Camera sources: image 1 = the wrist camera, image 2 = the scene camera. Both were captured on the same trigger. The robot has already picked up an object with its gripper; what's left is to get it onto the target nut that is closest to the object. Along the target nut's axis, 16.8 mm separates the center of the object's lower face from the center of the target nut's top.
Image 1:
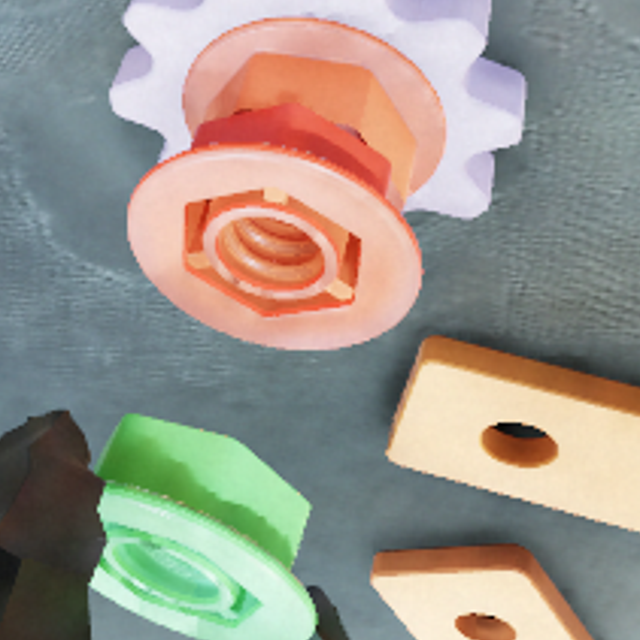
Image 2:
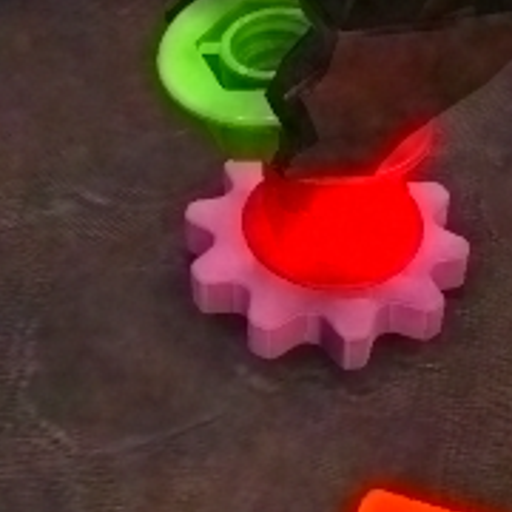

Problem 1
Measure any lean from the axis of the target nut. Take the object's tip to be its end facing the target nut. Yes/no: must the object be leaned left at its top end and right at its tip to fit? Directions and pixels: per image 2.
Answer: no
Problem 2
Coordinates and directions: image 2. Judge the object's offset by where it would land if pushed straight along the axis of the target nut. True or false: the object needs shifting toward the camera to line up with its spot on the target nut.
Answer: False
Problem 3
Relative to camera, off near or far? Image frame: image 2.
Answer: Near
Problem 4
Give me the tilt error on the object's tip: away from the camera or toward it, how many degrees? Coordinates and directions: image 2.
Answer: Away from the camera, 4°
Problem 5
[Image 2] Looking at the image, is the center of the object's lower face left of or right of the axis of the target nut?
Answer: left
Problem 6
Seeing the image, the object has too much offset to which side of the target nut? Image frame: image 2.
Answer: The left
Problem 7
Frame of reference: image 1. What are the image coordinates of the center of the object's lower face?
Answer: (203, 476)
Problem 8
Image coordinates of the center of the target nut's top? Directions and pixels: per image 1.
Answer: (268, 259)
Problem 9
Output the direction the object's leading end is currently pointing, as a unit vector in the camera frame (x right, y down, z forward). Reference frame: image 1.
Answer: [0.39, -0.69, 0.61]
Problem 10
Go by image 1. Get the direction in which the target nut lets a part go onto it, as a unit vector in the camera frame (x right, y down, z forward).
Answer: [0.29, -0.63, 0.72]
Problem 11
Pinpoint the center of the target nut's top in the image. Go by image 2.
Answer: (338, 113)
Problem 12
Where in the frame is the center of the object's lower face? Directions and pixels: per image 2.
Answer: (284, 105)
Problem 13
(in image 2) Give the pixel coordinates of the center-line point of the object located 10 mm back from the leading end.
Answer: (276, 54)
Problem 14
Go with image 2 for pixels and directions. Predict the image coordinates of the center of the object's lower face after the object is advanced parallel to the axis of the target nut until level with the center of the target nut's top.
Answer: (281, 188)
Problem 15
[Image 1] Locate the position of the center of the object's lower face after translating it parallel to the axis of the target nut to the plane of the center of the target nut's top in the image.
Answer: (234, 362)
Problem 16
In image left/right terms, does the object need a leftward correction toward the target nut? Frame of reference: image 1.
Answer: No
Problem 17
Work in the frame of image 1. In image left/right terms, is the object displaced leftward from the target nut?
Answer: Yes
